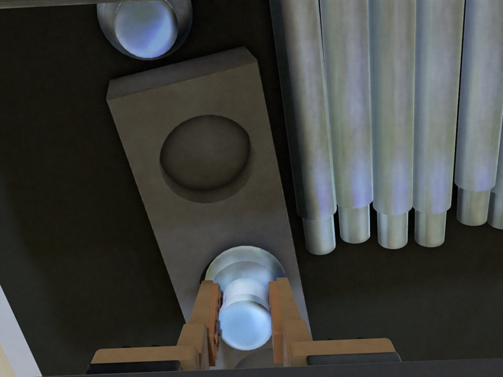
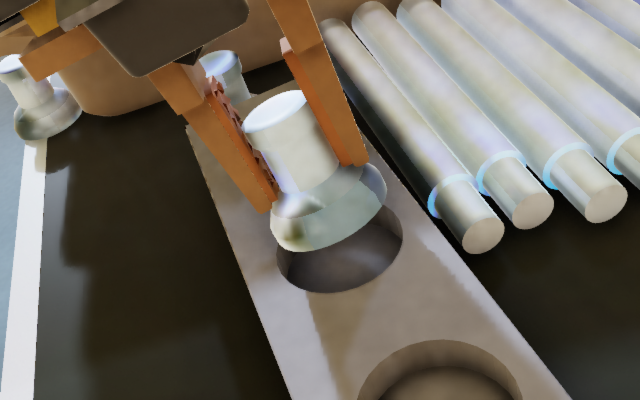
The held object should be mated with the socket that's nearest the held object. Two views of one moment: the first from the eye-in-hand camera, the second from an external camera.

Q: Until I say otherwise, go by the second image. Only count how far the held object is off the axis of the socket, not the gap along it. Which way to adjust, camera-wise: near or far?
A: Near.
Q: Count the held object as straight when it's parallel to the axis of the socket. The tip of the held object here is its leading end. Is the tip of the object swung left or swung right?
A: It's swung right.
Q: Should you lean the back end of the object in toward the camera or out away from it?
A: toward
